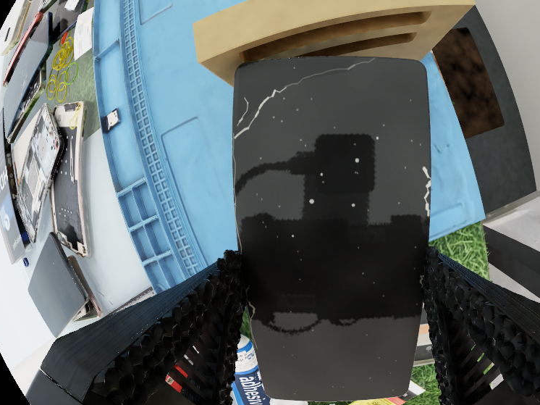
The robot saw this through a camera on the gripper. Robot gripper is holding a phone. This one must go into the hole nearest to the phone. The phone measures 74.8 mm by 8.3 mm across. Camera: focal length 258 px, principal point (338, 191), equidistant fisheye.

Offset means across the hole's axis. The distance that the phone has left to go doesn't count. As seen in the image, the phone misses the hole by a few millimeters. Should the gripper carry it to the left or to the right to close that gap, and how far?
To the right, 6 mm
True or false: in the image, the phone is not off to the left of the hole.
False
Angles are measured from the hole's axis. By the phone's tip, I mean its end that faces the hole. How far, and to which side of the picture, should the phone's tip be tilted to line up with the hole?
14° to the left
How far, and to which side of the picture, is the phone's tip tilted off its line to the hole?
14° to the right
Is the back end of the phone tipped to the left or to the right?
left
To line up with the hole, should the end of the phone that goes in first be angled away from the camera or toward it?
toward
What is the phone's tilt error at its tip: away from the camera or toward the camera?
The tip is off by 3° away from the camera.
